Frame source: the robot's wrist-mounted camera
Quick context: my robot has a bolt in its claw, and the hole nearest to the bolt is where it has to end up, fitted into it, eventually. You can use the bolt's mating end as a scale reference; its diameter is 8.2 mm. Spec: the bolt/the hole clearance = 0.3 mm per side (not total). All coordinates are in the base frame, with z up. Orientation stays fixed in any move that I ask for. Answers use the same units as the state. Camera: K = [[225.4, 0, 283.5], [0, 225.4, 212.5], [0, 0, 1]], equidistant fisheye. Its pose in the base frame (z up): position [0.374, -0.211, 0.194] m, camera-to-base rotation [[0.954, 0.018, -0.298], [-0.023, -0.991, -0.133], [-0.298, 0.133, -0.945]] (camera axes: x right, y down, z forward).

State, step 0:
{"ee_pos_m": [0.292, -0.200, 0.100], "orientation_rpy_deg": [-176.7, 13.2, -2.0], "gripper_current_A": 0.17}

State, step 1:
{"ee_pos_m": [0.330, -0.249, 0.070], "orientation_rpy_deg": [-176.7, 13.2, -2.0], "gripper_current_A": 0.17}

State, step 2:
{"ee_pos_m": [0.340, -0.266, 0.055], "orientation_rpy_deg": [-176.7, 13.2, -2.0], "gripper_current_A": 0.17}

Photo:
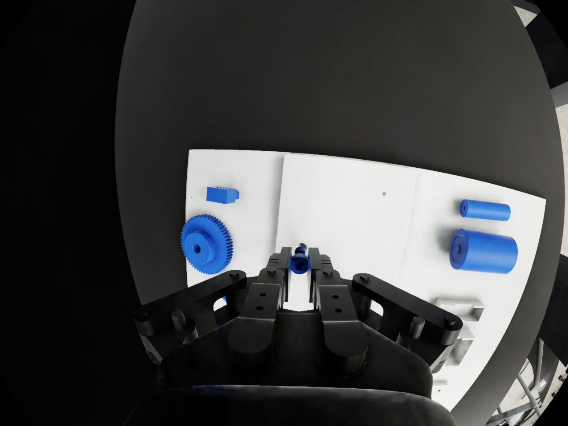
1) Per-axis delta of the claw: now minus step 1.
[0.010, -0.017, -0.015]

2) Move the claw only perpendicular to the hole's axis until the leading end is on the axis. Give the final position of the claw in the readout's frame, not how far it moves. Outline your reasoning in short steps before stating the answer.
Now at [0.340, -0.266, 0.055]
Move by [-0.001, 0.000, 0.000]
x: 0.340 - 0.001 = 0.339
y: -0.266 + 0.000 = -0.266
z: 0.055 + 0.000 = 0.055
Answer: [0.339, -0.266, 0.055]

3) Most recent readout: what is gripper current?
0.17 A
